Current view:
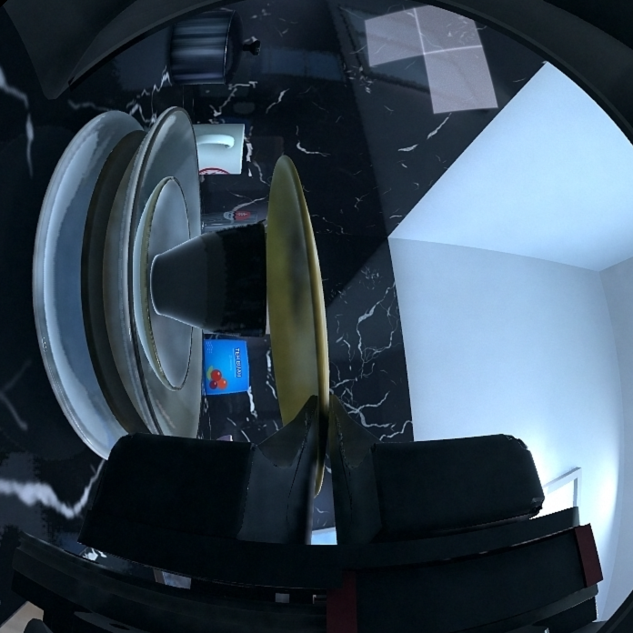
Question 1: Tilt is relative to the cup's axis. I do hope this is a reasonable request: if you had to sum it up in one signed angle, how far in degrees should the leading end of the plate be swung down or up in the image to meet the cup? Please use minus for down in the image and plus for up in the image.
+3°
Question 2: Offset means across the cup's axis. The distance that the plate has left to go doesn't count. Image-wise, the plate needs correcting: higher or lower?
Higher
